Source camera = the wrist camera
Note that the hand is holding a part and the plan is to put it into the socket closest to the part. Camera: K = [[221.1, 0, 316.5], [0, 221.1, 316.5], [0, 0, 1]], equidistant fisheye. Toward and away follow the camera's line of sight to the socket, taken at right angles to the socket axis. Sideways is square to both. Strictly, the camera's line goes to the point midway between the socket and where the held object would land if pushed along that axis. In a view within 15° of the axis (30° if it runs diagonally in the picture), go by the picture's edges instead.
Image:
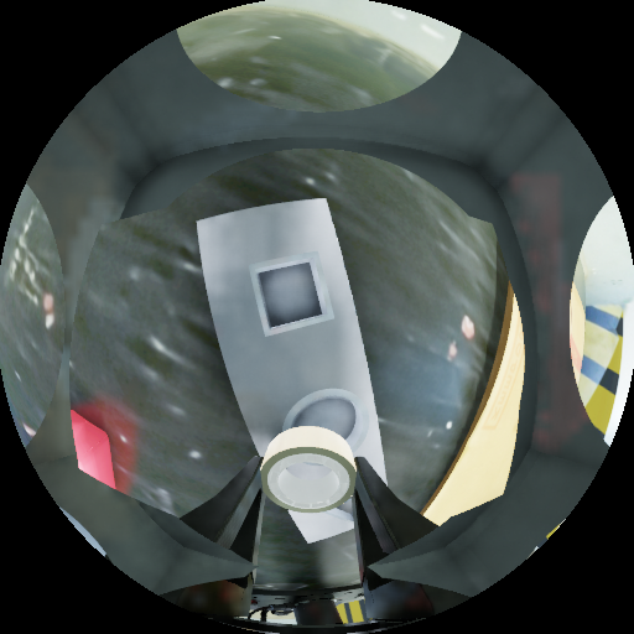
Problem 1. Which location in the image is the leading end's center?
[309, 461]
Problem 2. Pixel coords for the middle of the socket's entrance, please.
[328, 430]
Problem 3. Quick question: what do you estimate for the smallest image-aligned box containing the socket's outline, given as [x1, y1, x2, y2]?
[290, 396, 363, 460]
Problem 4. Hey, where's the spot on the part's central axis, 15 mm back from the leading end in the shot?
[308, 481]
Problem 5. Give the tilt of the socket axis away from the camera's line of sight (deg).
33°
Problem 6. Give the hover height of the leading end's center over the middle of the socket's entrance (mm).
18.8 mm
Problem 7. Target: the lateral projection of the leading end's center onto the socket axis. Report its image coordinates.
[339, 447]
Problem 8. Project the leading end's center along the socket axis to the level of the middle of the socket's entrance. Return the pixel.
[301, 442]
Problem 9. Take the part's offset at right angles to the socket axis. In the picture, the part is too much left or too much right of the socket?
Too much left
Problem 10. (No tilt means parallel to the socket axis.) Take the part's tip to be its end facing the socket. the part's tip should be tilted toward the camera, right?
yes
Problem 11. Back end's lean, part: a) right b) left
b
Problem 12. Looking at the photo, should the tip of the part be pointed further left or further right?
It should be pointed further left.
